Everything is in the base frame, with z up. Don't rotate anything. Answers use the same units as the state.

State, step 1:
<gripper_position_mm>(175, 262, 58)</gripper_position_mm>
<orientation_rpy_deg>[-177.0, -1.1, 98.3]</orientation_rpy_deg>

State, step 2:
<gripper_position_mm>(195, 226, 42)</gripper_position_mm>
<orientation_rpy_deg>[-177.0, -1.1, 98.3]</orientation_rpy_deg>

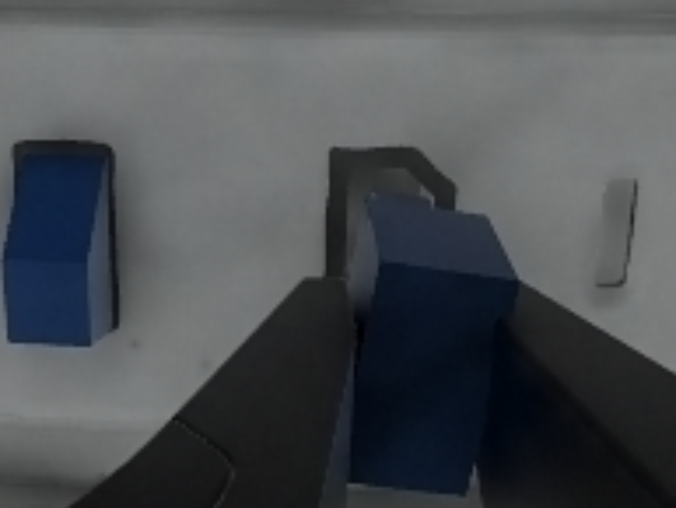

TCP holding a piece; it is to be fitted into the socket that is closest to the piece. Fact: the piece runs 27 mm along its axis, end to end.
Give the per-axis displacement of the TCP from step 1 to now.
(20, -36, -16)
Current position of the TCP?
(195, 226, 42)
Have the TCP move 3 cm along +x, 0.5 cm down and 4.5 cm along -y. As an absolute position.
(225, 181, 37)
